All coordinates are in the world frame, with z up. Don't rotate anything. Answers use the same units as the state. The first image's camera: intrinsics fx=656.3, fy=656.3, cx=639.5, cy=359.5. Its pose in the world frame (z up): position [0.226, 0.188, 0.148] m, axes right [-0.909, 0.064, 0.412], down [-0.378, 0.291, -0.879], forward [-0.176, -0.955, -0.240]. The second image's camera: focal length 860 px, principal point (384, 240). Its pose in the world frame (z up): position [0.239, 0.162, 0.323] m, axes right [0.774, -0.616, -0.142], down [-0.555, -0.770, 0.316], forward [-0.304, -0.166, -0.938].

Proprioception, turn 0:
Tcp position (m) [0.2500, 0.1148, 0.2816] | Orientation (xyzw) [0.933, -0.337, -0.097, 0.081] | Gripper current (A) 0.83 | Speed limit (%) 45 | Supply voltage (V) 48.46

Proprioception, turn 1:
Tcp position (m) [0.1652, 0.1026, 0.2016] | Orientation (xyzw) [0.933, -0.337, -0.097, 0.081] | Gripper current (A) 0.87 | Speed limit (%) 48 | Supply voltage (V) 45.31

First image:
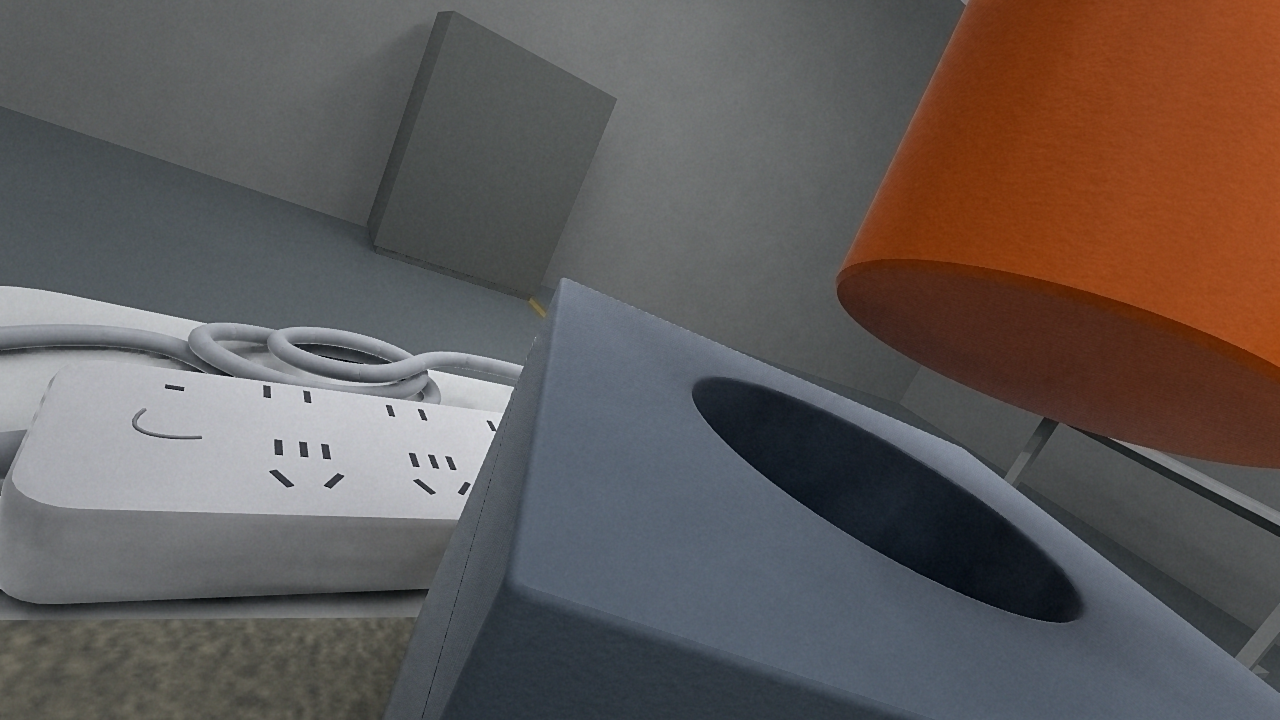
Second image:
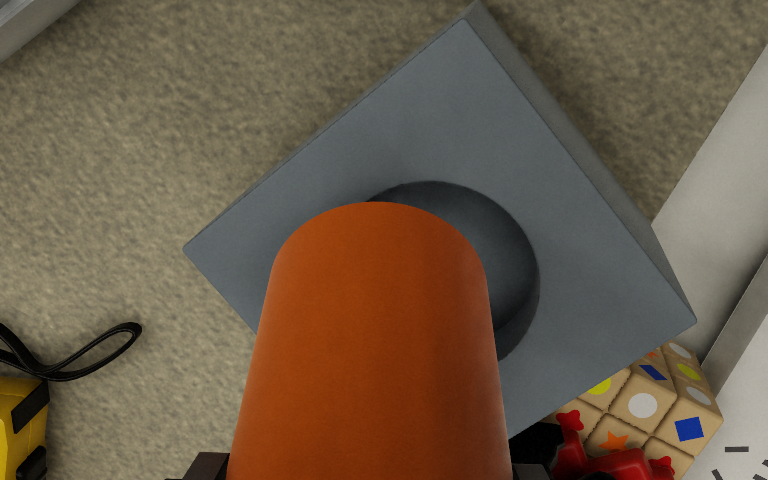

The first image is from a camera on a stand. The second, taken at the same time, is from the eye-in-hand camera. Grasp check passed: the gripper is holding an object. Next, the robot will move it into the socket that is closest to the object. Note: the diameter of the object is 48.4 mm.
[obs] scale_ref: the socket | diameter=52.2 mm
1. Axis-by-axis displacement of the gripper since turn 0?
[-0.0848, -0.0122, -0.0800]

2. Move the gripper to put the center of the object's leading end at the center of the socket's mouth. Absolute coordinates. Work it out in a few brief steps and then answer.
Now at [0.1652, 0.1026, 0.2016]
Move by [0.0043, -0.0108, -0.0213]
x: 0.1652 + 0.0043 = 0.1695
y: 0.1026 - 0.0108 = 0.0918
z: 0.2016 - 0.0213 = 0.1803
=> [0.1695, 0.0918, 0.1803]

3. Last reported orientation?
[0.933, -0.337, -0.097, 0.081]
